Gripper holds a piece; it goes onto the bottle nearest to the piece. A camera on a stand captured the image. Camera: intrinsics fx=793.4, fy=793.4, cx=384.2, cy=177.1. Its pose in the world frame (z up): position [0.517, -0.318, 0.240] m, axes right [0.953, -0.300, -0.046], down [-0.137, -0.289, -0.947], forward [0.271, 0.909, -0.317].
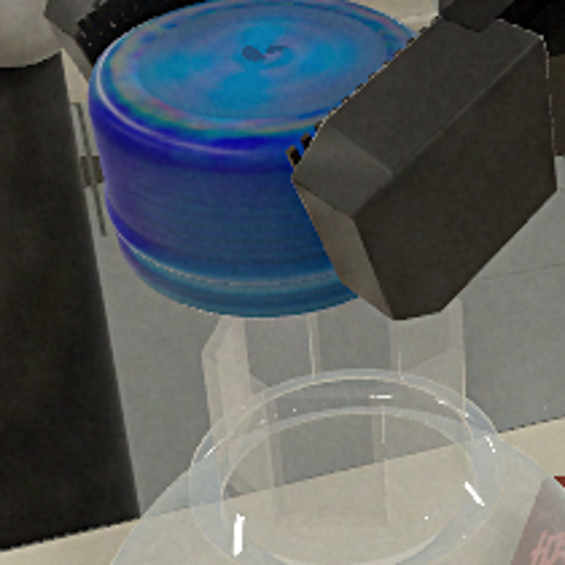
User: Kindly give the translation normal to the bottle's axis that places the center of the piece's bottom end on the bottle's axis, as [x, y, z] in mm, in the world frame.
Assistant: [3.6, -7.2, 0.0]
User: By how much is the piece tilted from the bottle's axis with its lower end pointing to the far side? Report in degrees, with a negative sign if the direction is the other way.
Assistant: 17
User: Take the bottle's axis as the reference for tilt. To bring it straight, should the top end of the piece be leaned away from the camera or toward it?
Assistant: Lean it 17 degrees away from the camera.
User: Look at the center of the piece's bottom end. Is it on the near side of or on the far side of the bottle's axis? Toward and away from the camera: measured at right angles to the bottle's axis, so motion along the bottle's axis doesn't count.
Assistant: Far side
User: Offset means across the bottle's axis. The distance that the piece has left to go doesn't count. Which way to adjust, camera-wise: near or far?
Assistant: Near.
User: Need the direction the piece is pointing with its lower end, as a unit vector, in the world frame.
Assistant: [0.05, 0.30, -0.95]
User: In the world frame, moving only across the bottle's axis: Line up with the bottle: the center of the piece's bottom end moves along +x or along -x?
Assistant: +x
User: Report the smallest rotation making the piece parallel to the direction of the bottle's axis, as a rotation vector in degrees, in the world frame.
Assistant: [-17, 3, 0]
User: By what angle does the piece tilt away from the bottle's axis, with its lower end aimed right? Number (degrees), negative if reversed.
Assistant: 0
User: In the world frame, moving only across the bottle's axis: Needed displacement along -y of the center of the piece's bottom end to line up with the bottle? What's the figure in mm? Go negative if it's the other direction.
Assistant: 7.2
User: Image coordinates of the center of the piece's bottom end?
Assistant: (278, 208)
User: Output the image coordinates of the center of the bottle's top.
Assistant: (337, 325)
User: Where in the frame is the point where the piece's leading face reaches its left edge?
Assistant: (118, 221)
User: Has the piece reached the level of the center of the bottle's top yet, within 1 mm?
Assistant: No
